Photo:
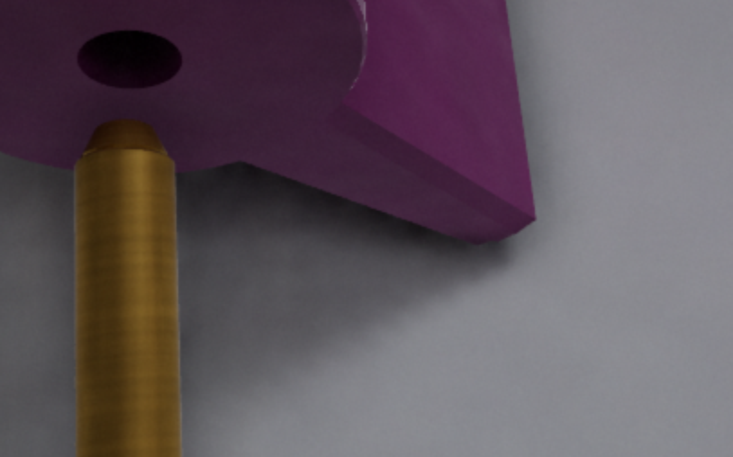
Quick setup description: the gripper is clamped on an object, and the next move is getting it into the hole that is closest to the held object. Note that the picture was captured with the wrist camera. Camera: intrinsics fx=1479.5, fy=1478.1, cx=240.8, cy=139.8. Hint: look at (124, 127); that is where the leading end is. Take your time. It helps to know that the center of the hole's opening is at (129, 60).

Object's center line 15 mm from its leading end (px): (126, 309)
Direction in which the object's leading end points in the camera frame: [-0.04, -0.94, 0.34]
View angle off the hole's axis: 56°
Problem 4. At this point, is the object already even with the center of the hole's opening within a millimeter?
No
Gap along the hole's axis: 6.4 mm
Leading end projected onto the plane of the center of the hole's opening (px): (125, 61)
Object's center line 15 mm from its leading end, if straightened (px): (120, 296)
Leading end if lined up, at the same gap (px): (128, 126)
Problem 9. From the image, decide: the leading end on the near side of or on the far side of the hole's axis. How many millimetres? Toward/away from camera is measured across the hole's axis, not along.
0.2 mm to the far side
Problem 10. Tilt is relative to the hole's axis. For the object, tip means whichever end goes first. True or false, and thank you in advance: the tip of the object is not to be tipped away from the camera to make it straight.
False
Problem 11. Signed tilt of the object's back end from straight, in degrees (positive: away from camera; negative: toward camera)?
+11°
